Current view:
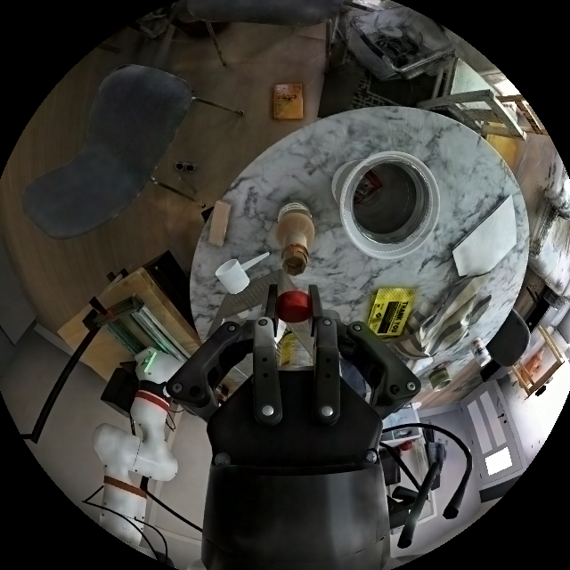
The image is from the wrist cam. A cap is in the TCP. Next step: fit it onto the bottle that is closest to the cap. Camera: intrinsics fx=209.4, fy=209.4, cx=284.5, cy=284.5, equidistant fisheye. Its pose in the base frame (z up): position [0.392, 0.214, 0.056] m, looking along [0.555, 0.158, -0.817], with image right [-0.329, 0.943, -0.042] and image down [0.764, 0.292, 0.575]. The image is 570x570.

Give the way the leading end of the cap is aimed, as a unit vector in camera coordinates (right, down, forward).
[0.04, -0.75, 0.66]
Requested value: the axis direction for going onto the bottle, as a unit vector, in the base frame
[0.00, 0.00, -1.00]
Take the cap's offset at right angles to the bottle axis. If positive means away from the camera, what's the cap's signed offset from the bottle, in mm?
+9.4 mm
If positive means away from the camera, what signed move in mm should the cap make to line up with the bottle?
-9.4 mm
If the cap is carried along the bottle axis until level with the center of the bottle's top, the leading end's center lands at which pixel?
(293, 275)
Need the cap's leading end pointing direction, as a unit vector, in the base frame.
[-0.22, -0.07, -0.97]
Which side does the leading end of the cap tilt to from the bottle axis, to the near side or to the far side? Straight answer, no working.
Near side
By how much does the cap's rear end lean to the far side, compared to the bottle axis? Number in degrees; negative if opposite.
13
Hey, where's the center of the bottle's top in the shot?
(294, 265)
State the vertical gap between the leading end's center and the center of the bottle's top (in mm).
36.4
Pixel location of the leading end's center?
(293, 300)
